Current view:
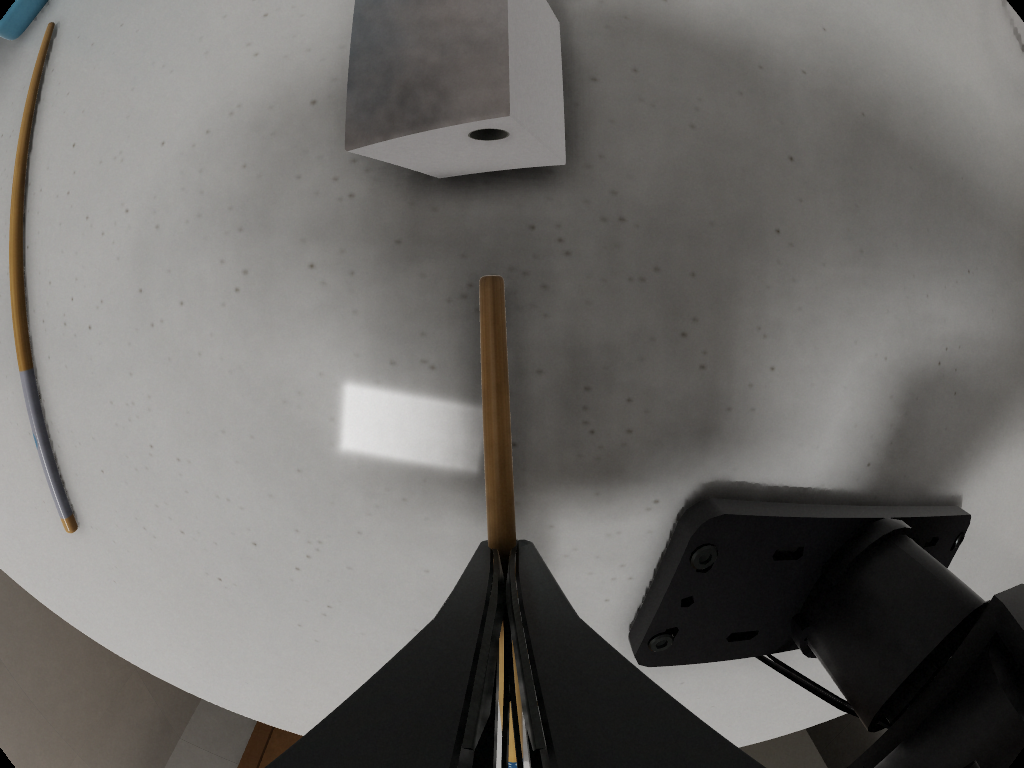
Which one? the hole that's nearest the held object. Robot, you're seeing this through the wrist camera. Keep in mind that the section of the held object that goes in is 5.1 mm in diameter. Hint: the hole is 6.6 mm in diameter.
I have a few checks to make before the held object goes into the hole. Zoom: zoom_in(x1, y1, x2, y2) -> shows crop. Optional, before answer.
zoom_in(280, 40, 700, 460)
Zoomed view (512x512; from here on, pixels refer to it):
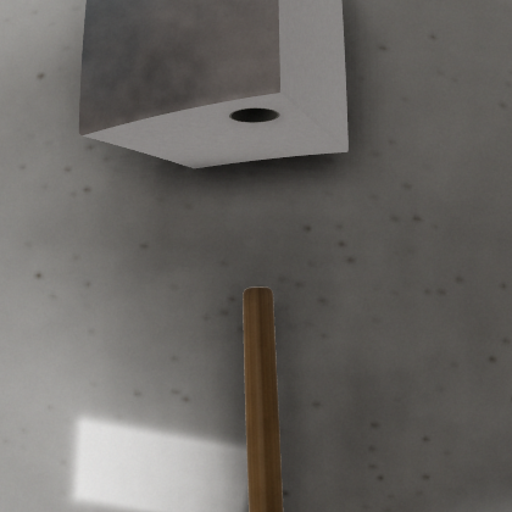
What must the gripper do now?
Tilt the held object's rear end 2 deg nearer to the camera, pivoting on its leading end. Shift the held object 2.1 mm further from the camera. Then slide it straight in.
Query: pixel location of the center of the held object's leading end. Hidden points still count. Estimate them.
x=257, y=287
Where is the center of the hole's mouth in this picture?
x=254, y=115
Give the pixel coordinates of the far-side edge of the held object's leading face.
x=257, y=286
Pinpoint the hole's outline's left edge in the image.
x=231, y=116
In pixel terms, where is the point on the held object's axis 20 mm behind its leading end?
x=262, y=425
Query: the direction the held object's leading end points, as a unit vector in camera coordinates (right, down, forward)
[-0.02, -0.95, -0.30]
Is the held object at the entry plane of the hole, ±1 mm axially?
no
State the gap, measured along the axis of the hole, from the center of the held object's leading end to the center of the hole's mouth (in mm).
25.3
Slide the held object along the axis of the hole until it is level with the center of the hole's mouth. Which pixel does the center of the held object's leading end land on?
x=254, y=111
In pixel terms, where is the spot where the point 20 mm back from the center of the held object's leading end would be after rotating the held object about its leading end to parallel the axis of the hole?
x=261, y=427
